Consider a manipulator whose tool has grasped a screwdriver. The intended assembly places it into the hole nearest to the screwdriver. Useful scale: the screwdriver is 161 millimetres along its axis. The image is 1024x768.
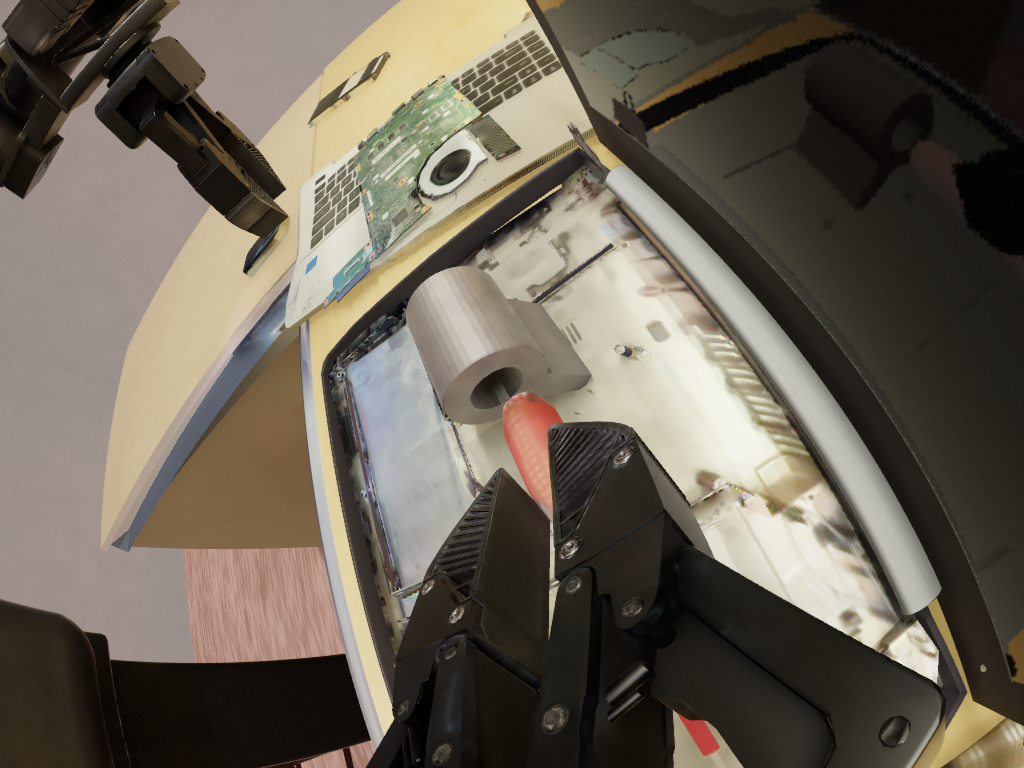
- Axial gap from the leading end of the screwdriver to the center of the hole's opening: 11 mm
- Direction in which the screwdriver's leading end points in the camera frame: [-0.38, -0.71, 0.59]
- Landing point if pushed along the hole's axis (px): (506, 382)

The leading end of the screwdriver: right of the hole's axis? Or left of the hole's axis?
Right
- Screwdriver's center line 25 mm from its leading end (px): (544, 452)

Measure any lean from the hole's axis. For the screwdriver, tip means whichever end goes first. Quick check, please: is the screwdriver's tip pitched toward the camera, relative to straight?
No
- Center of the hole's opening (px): (497, 389)
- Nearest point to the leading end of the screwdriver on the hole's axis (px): (508, 409)
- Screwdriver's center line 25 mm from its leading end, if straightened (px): (546, 453)

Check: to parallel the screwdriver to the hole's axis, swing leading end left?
Yes

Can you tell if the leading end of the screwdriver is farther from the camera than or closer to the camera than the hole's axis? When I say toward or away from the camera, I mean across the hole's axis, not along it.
Closer
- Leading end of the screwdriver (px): (517, 402)
